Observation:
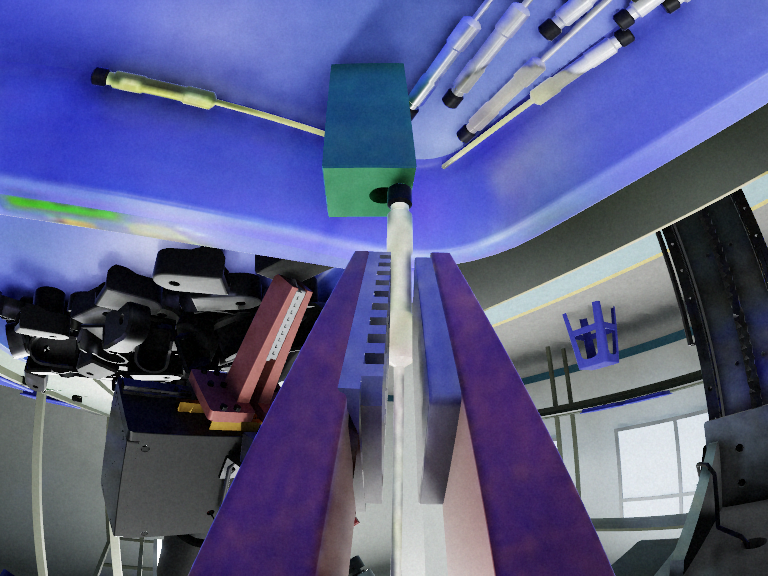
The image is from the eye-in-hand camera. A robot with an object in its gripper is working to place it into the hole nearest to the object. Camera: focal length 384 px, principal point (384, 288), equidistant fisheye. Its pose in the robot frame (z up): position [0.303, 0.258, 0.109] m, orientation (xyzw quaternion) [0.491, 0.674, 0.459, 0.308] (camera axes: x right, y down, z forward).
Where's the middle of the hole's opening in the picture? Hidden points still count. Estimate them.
(383, 195)
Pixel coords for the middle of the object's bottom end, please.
(399, 188)
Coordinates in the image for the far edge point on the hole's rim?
(383, 203)
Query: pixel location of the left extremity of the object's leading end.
(387, 188)
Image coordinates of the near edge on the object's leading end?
(399, 181)
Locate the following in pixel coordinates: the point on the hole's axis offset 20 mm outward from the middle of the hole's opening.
(386, 266)
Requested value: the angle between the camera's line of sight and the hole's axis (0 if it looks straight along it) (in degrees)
53°
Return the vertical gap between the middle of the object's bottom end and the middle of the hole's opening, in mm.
1.2 mm
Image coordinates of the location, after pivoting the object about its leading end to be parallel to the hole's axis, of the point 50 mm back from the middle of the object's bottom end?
(413, 402)
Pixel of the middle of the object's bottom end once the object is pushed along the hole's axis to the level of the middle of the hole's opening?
(399, 184)
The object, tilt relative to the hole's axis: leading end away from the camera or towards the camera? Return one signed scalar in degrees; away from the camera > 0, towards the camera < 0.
1
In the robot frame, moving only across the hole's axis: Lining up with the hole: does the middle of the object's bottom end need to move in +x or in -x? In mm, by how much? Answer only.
+x, 5.3 mm
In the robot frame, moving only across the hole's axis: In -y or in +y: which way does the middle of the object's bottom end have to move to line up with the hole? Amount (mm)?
-y, 2.4 mm
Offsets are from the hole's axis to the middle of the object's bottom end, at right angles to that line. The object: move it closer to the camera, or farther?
Farther
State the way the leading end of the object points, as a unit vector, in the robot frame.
[0.00, 0.06, -1.00]
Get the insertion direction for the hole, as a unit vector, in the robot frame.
[0.00, 0.00, -1.00]
